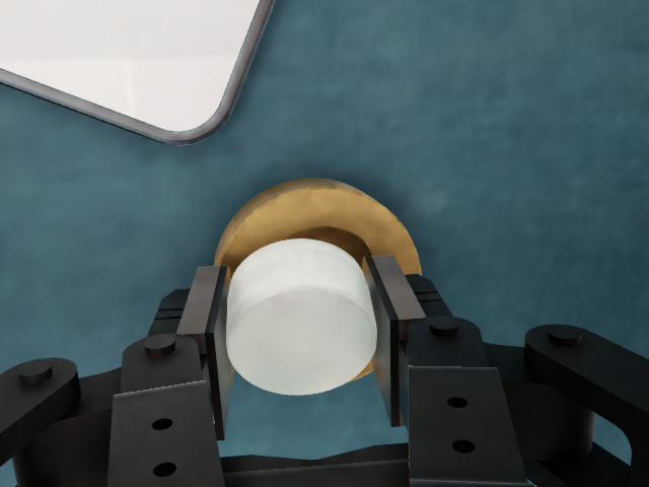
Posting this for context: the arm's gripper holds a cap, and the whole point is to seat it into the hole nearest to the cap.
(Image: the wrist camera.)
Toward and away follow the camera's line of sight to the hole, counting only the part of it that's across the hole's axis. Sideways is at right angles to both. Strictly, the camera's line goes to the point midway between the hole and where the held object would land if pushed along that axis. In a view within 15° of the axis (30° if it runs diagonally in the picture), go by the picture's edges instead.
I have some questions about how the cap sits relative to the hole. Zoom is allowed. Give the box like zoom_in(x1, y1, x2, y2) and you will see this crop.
zoom_in(120, 150, 450, 480)
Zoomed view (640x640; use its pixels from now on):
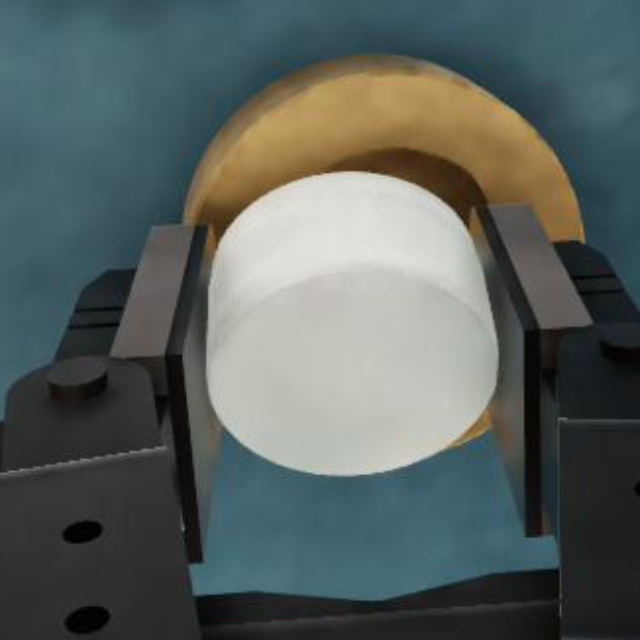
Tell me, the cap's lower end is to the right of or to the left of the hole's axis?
left
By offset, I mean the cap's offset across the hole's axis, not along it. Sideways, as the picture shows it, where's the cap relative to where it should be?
Too far left
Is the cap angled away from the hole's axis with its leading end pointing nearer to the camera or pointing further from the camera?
nearer
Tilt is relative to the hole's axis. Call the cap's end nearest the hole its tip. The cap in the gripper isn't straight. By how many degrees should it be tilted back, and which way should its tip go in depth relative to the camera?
20°, tip away from the camera
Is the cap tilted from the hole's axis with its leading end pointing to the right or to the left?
right
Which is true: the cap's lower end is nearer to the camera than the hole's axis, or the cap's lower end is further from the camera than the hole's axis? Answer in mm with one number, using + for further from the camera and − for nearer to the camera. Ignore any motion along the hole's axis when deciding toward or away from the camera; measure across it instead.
-7.0
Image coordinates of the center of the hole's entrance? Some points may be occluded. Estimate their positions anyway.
(390, 274)
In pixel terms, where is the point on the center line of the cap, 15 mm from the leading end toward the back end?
(353, 370)
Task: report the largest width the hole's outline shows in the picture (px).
258 px
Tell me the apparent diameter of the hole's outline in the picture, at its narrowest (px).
242 px
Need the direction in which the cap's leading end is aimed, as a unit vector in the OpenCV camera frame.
[-0.09, -0.61, 0.79]
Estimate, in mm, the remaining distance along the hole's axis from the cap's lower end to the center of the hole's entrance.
13.1 mm
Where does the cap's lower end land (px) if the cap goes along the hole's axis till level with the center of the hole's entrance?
(330, 246)
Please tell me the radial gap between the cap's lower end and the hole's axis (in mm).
8.6 mm
